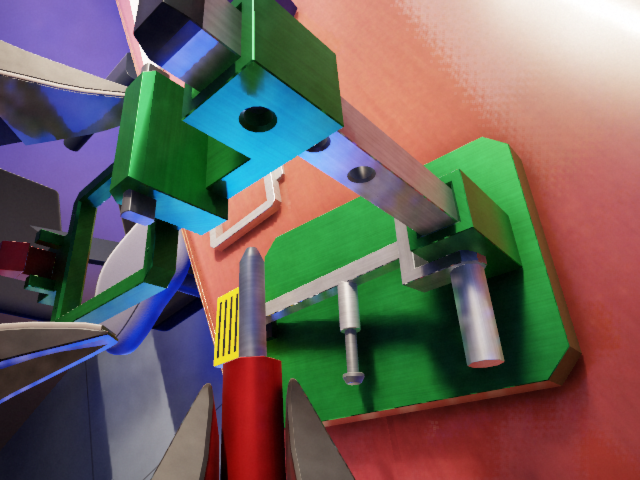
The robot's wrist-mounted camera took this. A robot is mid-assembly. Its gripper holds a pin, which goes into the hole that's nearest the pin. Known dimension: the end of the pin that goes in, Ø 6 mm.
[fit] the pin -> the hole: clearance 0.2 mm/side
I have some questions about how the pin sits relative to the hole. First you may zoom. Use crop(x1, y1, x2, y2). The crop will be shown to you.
crop(60, 0, 430, 370)
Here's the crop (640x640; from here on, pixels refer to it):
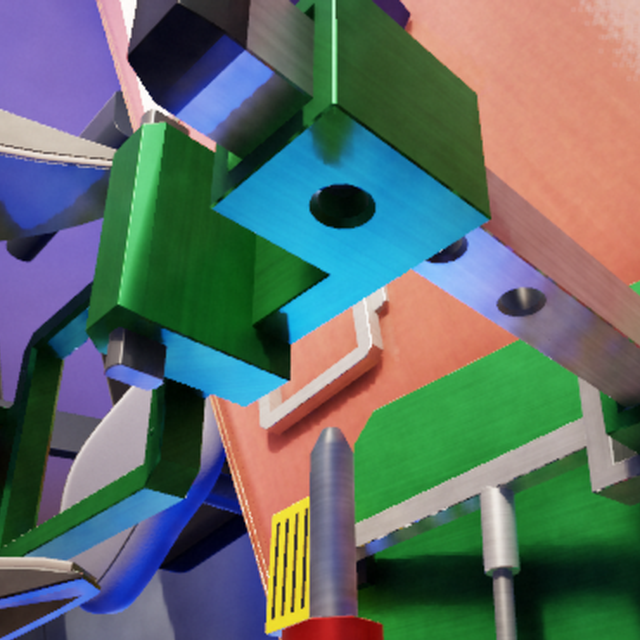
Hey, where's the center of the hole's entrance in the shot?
(342, 206)
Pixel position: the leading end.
(331, 430)
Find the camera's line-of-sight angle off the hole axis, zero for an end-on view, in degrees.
48
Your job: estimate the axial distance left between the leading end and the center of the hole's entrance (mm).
21.0
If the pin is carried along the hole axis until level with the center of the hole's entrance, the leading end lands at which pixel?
(331, 307)
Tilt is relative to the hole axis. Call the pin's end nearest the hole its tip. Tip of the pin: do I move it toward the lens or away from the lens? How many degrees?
Toward the lens, 5°
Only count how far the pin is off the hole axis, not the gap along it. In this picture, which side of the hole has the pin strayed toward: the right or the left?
It has strayed toward the left.
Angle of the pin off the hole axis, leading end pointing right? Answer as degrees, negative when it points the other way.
0
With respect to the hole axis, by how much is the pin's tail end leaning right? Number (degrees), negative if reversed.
0
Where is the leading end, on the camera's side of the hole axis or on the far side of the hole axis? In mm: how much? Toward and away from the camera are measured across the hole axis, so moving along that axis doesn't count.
22.7 mm to the far side
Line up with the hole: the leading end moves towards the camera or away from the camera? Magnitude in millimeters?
22.7 mm towards
